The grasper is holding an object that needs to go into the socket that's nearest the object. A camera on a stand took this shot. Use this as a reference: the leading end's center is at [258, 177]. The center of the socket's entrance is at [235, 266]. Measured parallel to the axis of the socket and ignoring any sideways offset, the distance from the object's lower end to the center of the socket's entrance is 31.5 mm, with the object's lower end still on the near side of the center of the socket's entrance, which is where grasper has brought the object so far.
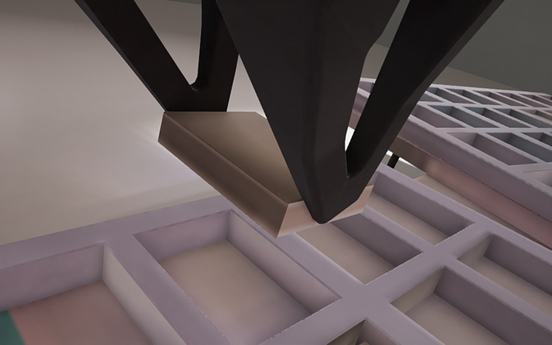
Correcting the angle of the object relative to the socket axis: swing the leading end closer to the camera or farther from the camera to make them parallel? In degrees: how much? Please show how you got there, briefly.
If it were straight, the object would be seen about 64° from end-on
It's seen about 66° from end-on
Its rear end leans 66 - 64 = 2° farther from the camera, so its leading end points closer to the camera
Answer: 2 degrees farther
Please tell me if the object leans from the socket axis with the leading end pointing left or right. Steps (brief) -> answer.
Leading end at [258, 177]
10 mm back along its center line: [268, 146]
If it were straight, that would be at [265, 146]
The difference has a component of 2.7 px right
At about 3.5 px/mm, that's 2.7 / 3.5 = 0.8 mm
Its rear end leans asin(0.8 / 10) = 5° that way, so its leading end points left
Answer: Left
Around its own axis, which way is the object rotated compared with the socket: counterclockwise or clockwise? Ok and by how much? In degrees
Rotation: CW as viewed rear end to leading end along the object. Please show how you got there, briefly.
Across its leading end, its midline runs from [206, 139] to [323, 224]
Matched to the socket, that would run from [207, 139] to [322, 225]
So it's rolled about 1° counterclockwise
Answer: 1 degree counterclockwise
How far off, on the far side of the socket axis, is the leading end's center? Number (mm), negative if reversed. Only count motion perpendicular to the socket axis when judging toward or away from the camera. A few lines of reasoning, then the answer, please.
Leading end at [258, 177], socket at [235, 266]
Gap along the axis ≈ 31.5 mm
Pushed straight in, it lands at [239, 263]
Its miss has a component of 4.1 px farther from the camera
Scale that way ≈ 1.91 px/mm
Offset = 4.1 / 1.91 = 2.1 mm
Answer: 2.1
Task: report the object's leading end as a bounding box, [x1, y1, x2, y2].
[156, 137, 362, 239]
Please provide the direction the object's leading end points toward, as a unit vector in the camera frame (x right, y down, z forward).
[-0.29, 0.88, 0.38]
